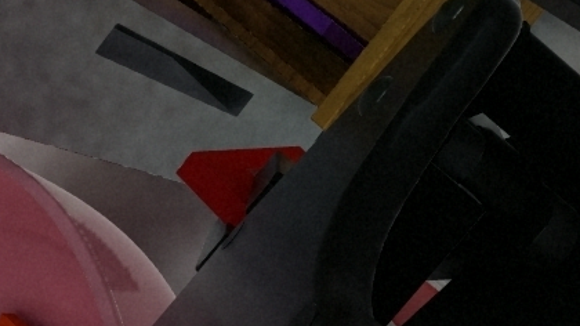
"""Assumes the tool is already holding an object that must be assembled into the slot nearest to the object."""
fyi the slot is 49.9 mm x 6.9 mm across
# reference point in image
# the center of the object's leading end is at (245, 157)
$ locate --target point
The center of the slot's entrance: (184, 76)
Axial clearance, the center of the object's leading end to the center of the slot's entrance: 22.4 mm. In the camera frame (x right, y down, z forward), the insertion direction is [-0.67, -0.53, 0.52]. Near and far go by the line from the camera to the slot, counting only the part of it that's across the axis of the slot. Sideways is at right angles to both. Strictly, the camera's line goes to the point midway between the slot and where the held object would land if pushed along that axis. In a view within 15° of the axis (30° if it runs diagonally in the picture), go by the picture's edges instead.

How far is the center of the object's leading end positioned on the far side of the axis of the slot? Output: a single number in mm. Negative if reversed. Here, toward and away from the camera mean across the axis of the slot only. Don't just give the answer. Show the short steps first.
Leading end at (245, 157), slot at (184, 76)
Gap along the axis ≈ 22.4 mm
Pushed straight in, it lands at (179, 93)
Its miss has a component of 8.0 px farther from the camera
Scale that way ≈ 2.93 px/mm
Offset = 8.0 / 2.93 = 2.7 mm
Answer: 2.7
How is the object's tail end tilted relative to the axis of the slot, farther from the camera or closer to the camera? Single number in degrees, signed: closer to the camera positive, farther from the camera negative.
-13
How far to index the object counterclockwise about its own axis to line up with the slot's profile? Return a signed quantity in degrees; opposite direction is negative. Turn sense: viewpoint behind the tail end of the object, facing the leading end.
-7
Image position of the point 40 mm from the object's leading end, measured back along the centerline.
(398, 305)
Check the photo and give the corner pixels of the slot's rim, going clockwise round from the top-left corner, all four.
(117, 22), (254, 94), (236, 117), (94, 52)
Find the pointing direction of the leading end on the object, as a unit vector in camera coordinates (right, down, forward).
[-0.71, -0.62, 0.32]
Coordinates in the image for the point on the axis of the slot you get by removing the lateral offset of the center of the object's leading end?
(252, 139)
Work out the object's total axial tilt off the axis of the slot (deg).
13°
